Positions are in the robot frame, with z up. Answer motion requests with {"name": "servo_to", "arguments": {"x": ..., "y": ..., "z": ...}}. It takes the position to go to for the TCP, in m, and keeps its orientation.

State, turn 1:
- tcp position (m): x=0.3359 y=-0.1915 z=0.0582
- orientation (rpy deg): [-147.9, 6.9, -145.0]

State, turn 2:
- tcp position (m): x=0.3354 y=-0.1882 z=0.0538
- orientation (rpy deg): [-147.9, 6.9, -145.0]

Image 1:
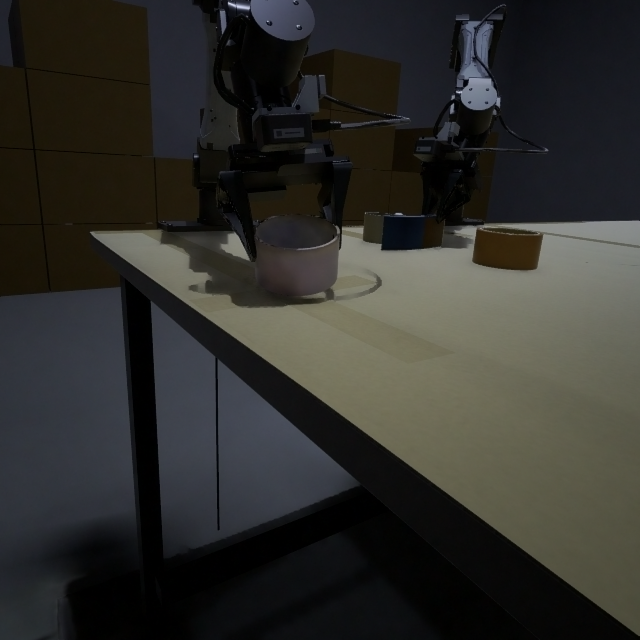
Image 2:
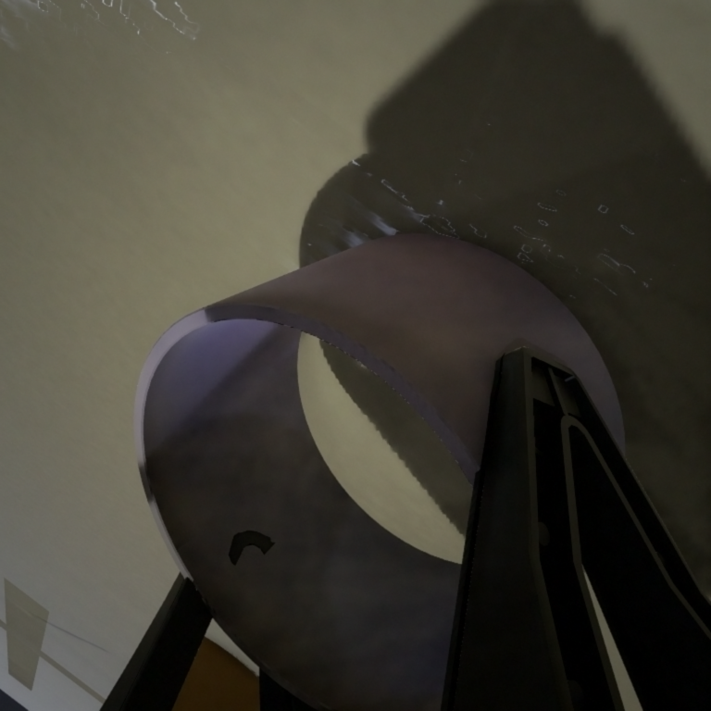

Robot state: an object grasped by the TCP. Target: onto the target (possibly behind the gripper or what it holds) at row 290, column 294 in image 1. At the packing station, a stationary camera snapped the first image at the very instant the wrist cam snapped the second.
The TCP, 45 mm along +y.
{"name": "servo_to", "arguments": {"x": 0.3354, "y": -0.1432, "z": 0.0538}}
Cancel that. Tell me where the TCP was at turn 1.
x=0.3359 y=-0.1915 z=0.0582
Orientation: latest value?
[-147.9, 6.9, -145.0]
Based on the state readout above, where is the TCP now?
x=0.3354 y=-0.1882 z=0.0538
